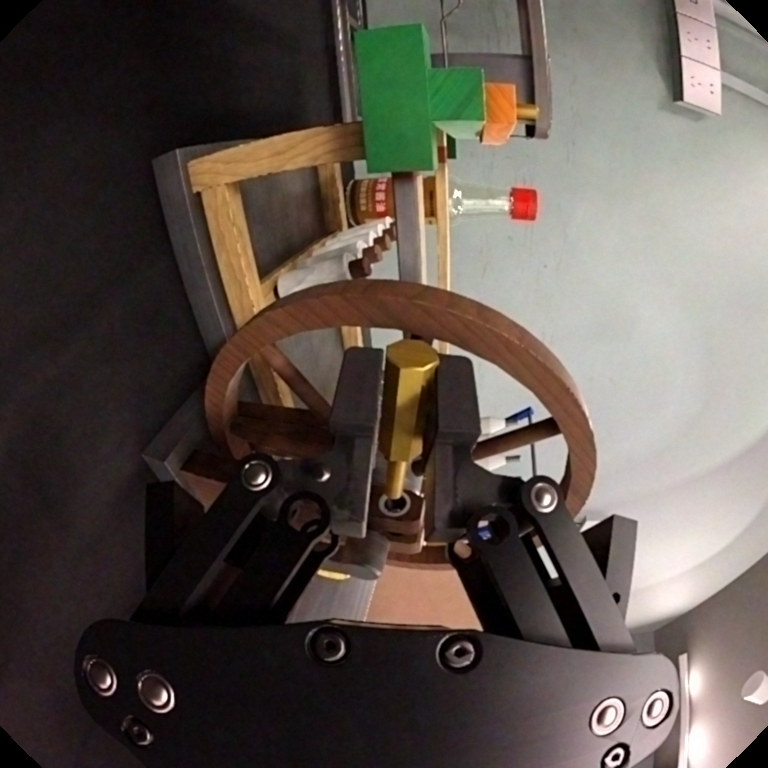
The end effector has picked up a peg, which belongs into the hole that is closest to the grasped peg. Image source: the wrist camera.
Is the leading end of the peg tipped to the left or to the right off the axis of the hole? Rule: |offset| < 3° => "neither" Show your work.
Leading end at [393, 493]
30 mm back along its center line: [404, 414]
If it were straight, that would be at [380, 412]
The difference has a component of 22.9 px to the right
At about 4.63 px/mm, that's 22.9 / 4.63 = 4.9 mm
Its tail end leans asin(4.9 / 30) = 9° that way, so its leading end points to the left
Answer: left

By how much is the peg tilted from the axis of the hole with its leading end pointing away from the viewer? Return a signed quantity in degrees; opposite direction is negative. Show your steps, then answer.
If it were straight, the peg would be seen about 36° from end-on
It's seen about 34° from end-on
Its tail end leans 36 - 34 = 2° toward the viewer, so its leading end points away from the viewer
Answer: +2

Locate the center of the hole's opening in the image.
[394, 503]

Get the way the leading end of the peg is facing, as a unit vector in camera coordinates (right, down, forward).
[-0.06, 0.78, 0.62]

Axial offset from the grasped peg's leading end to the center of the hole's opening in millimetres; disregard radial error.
5.1 mm

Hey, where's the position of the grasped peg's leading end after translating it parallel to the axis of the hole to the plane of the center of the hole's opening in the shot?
[394, 503]
